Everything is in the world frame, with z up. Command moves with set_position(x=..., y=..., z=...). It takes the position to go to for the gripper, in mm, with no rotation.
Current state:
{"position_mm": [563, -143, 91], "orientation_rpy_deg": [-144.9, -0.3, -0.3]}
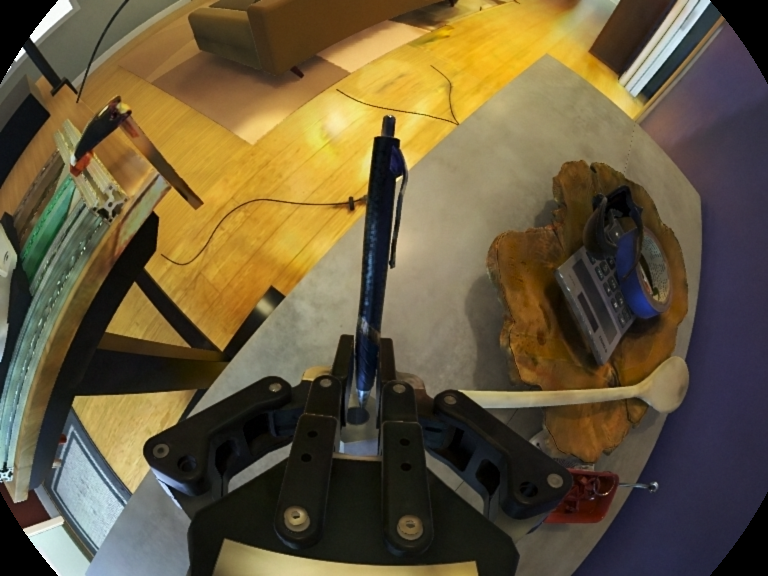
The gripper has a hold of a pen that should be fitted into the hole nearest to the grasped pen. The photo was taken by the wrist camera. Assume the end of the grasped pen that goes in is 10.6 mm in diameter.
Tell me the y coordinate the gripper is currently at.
-143 mm
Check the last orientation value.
[-144.9, -0.3, -0.3]
